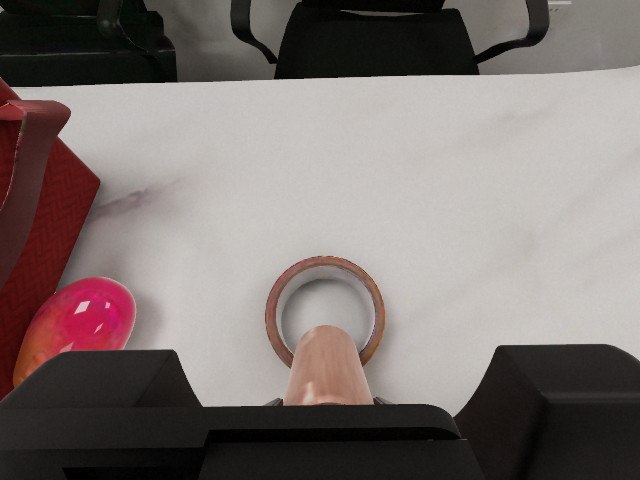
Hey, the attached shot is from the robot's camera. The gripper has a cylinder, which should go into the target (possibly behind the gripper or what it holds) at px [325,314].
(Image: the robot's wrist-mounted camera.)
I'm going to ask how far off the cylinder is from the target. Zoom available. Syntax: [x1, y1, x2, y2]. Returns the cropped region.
[160, 160, 480, 480]
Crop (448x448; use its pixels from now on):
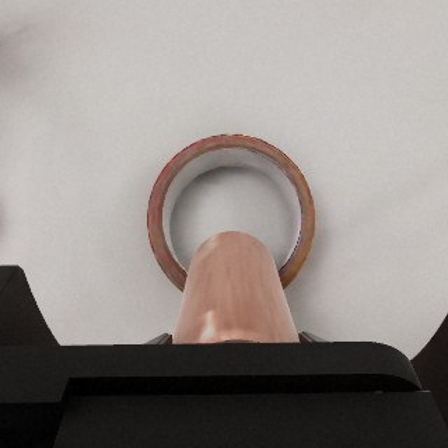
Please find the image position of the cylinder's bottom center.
(232, 274)
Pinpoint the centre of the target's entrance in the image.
(231, 215)
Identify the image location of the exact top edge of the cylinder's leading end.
(232, 230)
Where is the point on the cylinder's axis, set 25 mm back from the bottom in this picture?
(233, 295)
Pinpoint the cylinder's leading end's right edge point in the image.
(276, 274)
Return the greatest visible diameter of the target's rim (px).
143
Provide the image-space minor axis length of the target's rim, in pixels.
138
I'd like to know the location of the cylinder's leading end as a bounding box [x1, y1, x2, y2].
[189, 230, 276, 317]
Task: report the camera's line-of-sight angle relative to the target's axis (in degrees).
9
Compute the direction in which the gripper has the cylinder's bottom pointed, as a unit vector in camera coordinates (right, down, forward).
[0.01, 0.00, 1.00]
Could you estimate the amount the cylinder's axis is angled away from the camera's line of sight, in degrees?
20
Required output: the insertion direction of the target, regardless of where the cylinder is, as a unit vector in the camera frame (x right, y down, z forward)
[0.00, 0.37, 0.93]
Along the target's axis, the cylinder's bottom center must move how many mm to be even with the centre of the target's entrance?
Unclear from nearly end-on: roughly 4 to 30 mm. A look from the side would settle it.
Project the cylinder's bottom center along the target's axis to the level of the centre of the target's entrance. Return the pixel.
(232, 275)
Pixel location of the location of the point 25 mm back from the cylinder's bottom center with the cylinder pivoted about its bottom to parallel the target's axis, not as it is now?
(233, 272)
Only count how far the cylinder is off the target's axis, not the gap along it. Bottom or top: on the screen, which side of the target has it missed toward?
bottom
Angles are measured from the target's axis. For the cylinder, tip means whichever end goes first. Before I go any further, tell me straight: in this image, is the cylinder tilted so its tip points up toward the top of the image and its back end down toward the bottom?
Yes
